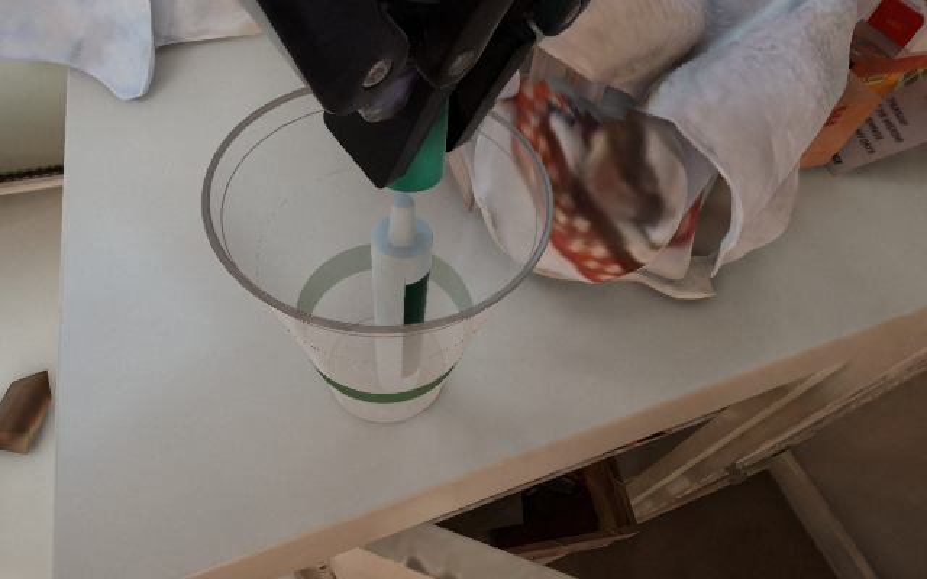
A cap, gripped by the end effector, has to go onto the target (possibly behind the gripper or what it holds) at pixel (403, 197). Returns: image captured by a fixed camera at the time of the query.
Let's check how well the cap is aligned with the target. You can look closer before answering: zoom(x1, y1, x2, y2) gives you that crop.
zoom(340, 90, 490, 240)
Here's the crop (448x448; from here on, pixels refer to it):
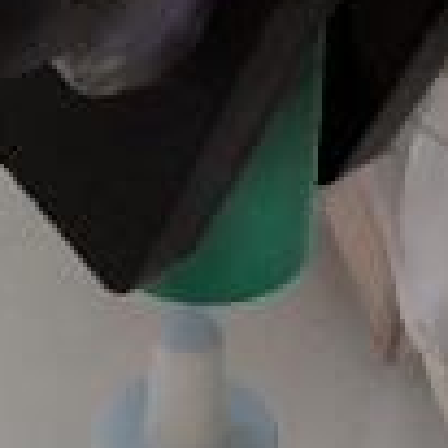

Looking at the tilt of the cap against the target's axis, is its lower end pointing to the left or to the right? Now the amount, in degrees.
Right, 3.7°

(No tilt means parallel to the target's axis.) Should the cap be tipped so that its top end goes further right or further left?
right

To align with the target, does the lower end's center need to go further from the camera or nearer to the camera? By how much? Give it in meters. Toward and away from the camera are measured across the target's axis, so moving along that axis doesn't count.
Further, 0.001 m
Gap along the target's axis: 0.009 m
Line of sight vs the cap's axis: 59.6°
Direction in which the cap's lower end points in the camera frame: [-0.04, 0.74, 0.67]
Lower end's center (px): (207, 251)
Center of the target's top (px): (188, 322)
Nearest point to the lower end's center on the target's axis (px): (191, 244)

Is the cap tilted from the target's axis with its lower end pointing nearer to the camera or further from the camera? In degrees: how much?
Nearer, 13.3°

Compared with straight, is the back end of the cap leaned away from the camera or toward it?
Away from the camera
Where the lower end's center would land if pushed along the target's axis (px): (204, 328)
